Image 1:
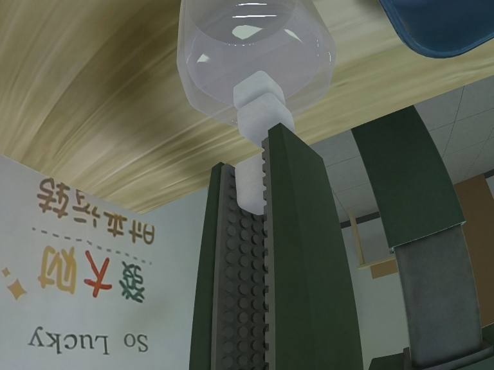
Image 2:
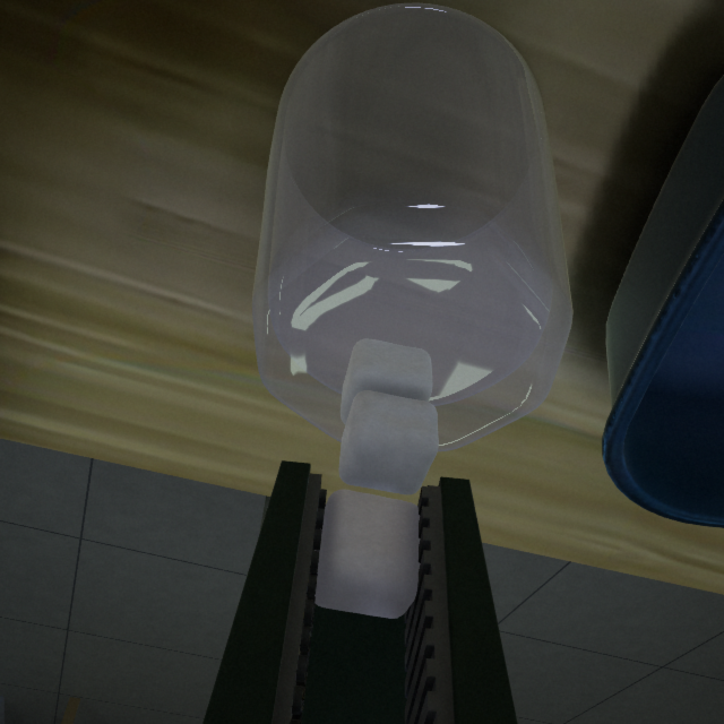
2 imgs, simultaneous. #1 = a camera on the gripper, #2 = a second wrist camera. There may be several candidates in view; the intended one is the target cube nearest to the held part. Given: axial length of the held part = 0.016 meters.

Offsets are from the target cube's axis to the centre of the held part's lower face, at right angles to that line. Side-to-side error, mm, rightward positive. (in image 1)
-3.5 mm

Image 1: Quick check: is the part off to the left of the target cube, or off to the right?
It's off to the left.

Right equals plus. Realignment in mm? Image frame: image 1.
3.5 mm
